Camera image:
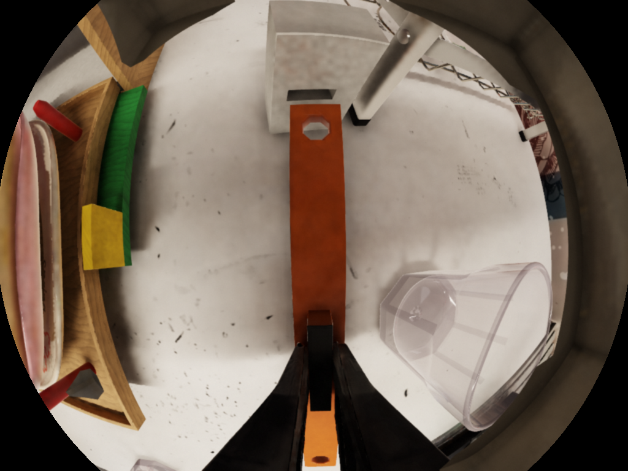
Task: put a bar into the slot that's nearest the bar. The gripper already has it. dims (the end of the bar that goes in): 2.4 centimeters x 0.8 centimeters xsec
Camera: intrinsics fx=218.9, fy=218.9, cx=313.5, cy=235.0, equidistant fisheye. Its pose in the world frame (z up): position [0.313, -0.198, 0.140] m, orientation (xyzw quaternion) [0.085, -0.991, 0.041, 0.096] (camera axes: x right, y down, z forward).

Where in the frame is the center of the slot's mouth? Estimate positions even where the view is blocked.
(311, 94)
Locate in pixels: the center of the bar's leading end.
(315, 107)
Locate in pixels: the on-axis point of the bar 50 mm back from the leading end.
(317, 207)
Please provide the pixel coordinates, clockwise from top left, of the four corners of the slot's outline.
(288, 90), (336, 89), (332, 99), (286, 101)
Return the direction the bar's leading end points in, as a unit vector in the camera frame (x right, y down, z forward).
[-0.02, -1.00, -0.04]
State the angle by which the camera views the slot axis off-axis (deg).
52 degrees
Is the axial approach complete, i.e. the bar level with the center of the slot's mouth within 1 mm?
no
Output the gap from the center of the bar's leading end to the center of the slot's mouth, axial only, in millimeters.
10.1 mm
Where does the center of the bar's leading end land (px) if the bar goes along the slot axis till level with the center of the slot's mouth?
(311, 92)
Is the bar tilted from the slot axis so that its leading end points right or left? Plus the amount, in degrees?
right, 11 degrees
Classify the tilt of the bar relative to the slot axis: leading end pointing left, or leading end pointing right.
right
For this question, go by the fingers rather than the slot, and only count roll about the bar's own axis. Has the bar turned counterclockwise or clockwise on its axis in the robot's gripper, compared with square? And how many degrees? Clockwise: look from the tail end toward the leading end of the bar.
counterclockwise, 1 degree
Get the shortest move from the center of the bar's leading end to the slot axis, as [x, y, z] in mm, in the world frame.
[-0.4, -0.1, -1.7]
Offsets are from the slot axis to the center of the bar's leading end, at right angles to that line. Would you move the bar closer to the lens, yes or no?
No
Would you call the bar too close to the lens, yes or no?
Yes
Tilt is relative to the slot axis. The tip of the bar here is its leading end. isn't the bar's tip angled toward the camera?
yes
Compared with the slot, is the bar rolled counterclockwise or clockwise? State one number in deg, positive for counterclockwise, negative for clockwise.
12
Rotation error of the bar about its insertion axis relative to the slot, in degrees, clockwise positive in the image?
-12
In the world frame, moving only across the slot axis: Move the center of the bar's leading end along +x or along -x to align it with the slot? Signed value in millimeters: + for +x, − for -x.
-0.4
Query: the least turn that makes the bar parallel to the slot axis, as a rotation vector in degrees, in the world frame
[6, 2, 9]
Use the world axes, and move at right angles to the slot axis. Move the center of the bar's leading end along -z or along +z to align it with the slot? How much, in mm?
-z, 1.7 mm
